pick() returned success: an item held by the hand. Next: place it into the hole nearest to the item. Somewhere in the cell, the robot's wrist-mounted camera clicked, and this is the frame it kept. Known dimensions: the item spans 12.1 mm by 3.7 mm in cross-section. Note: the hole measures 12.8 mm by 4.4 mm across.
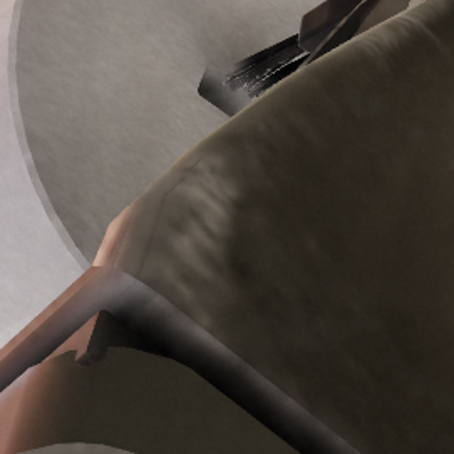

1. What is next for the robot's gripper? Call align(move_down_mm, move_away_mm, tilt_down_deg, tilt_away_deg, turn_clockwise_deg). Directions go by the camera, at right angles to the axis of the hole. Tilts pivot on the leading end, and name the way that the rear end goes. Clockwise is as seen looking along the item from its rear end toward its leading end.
align(-0.2, -0.2, 0, 0, 10)
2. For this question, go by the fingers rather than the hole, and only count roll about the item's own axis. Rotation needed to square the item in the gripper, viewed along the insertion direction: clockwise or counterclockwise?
Clockwise
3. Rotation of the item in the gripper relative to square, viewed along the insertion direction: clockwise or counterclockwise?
Counterclockwise
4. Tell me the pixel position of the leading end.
[265, 101]
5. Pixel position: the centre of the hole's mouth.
[247, 109]
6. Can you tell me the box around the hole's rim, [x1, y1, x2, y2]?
[196, 62, 296, 157]
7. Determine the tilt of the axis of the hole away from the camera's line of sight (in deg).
43 deg
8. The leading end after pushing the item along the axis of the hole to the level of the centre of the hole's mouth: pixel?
[249, 110]
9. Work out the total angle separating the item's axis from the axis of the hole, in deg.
0 deg
